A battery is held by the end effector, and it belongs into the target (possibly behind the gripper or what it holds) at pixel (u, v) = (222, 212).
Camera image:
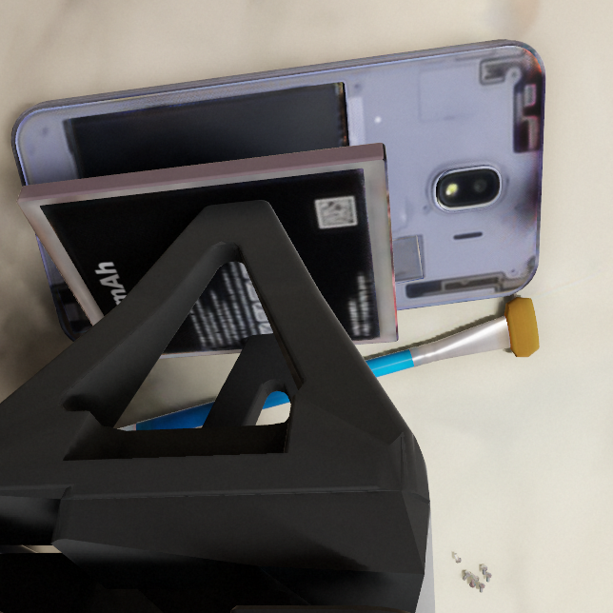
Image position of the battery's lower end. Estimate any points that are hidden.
(227, 263)
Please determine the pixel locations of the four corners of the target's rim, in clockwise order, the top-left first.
(64, 118), (345, 80), (361, 295), (114, 328)
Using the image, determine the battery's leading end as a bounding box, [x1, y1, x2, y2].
[19, 140, 397, 348]
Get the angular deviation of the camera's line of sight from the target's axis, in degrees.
16°
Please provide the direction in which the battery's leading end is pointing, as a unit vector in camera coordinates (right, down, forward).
[0.04, -0.77, 0.63]
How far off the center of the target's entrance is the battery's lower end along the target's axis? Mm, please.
43.1 mm
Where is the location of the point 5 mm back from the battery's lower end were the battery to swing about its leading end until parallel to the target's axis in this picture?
(227, 270)
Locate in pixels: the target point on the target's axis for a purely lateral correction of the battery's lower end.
(219, 262)
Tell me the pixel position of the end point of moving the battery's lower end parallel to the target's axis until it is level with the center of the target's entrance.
(228, 212)
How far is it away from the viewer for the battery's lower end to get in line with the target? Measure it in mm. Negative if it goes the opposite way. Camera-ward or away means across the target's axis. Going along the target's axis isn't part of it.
-0.1
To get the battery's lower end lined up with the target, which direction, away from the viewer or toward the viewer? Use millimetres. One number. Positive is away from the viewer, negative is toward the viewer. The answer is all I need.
-0.1
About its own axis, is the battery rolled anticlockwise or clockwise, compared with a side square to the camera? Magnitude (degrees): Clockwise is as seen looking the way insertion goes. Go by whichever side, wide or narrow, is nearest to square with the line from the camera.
anticlockwise, 17°
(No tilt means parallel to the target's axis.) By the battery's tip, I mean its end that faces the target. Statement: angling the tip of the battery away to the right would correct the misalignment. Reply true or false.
false
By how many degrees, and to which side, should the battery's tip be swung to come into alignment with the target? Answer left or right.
3 degrees, left
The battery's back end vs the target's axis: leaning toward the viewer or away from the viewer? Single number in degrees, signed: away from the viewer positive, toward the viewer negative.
27
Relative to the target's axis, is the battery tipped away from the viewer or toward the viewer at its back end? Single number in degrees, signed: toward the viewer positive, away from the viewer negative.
-27
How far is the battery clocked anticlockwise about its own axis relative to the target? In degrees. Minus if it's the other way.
4
